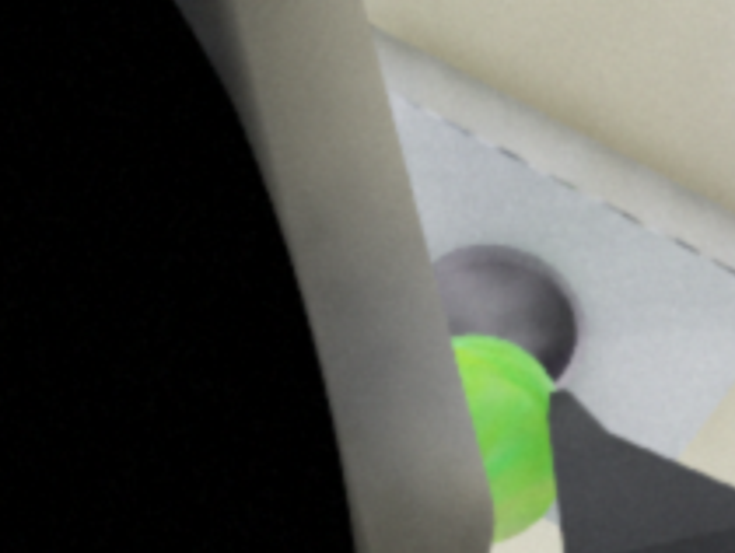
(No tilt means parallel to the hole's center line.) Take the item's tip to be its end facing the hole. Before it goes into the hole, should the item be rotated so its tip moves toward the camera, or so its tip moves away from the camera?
It should be rotated so its tip moves toward the camera.

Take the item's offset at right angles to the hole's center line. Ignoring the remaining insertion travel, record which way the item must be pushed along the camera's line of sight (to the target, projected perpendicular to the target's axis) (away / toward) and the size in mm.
Toward, 7.6 mm

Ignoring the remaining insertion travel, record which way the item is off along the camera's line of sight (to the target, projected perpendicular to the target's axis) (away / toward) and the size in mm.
Away, 7.6 mm

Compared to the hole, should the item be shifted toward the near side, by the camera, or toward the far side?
Toward the near side, 7.6 mm.

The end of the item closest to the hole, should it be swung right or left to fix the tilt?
It should be swung right.

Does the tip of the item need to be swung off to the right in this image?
Yes.
